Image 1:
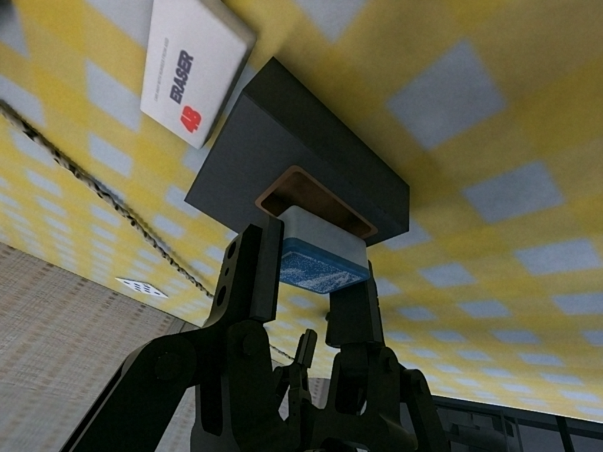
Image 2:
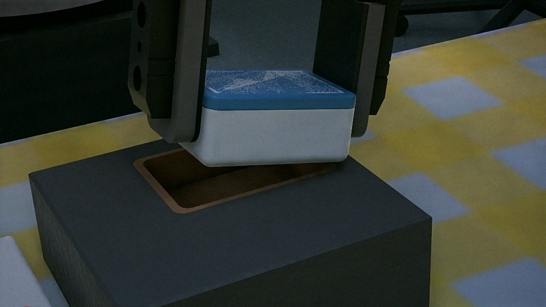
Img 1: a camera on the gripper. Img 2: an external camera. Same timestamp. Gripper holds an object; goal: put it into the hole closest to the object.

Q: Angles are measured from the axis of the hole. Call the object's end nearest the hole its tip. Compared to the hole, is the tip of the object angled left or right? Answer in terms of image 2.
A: Left.
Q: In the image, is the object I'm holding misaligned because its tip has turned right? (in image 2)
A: No
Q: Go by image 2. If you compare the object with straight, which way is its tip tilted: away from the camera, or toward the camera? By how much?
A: Toward the camera, 10 degrees
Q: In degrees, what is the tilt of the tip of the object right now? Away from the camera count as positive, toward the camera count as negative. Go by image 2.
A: -10°
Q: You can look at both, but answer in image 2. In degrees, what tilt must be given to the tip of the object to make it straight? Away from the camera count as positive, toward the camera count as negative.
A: +10°
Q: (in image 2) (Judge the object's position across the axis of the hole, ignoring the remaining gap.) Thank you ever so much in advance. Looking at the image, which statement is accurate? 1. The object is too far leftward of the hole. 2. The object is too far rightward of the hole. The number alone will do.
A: 2
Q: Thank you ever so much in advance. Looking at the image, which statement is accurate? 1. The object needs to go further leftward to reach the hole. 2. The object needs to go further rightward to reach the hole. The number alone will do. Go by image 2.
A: 1
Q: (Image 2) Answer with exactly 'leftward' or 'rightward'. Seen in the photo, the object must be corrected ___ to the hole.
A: leftward
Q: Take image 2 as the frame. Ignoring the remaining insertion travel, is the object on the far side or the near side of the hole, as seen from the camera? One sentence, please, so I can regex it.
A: It is on the near side.
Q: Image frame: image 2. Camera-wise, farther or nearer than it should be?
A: Nearer
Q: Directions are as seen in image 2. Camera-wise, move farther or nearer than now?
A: Farther
